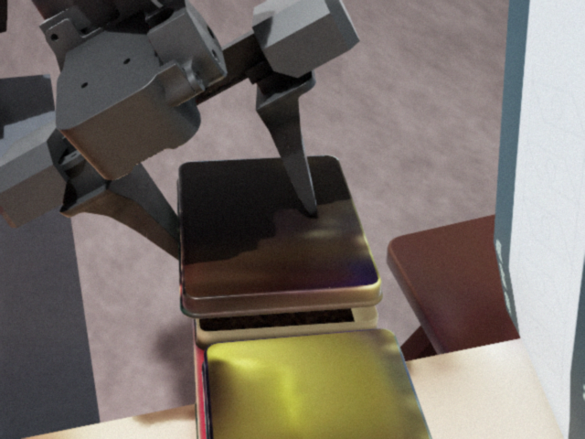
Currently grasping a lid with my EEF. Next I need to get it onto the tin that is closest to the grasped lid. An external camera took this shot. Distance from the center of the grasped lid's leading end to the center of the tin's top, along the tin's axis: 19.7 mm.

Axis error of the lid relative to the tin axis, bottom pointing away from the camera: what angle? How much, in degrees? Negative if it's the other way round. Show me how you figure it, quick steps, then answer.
If it were straight, the lid would be seen about 54° from end-on
It's seen about 55° from end-on
Its tail end leans 55 - 54 = 1° away from the camera, so its bottom points toward the camera
So: -1
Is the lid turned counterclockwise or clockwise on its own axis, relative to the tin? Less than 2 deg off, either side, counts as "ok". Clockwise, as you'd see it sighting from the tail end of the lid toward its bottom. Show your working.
Across its bottom, its midline runs from [178, 240] to [359, 229]
Matched to the tin, that would run from [178, 240] to [359, 229]
So it's rolled about 0°
So: ok
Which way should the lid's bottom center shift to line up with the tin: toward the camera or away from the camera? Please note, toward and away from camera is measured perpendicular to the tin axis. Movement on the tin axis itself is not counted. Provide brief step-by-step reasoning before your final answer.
Bottom at [270, 235], tin at [275, 252]
Gap along the axis ≈ 19.7 mm
Pushed straight on, it lands at [269, 265]
Its miss has a component of 13.1 px toward the camera
Scale that way ≈ 1.13 px/mm
Offset = 13.1 / 1.13 = 11.6 mm
So: away
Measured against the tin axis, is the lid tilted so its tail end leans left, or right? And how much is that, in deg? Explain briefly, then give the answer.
Bottom at [270, 235]
10 mm back along its center line: [270, 218]
If it were straight, that would be at [270, 219]
The difference has a component of 0.3 px left
At about 1.96 px/mm, that's 0.3 / 1.96 = 0.2 mm
Its tail end leans asin(0.2 / 10) = 1° that way, so its bottom points right
So: left, 1 deg
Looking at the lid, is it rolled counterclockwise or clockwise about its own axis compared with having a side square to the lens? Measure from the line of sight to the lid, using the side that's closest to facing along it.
counterclockwise
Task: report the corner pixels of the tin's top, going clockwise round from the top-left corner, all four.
[187, 195], [336, 188], [381, 321], [196, 334]
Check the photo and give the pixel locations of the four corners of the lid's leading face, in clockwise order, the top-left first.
[176, 177], [338, 168], [386, 307], [180, 321]
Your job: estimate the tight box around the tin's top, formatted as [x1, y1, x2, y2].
[187, 188, 381, 334]
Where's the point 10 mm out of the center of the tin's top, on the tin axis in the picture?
[275, 237]
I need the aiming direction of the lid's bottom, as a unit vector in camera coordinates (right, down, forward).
[-0.02, 0.83, 0.56]
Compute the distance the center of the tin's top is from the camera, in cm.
45.1 cm
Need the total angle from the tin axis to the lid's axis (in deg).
1 deg
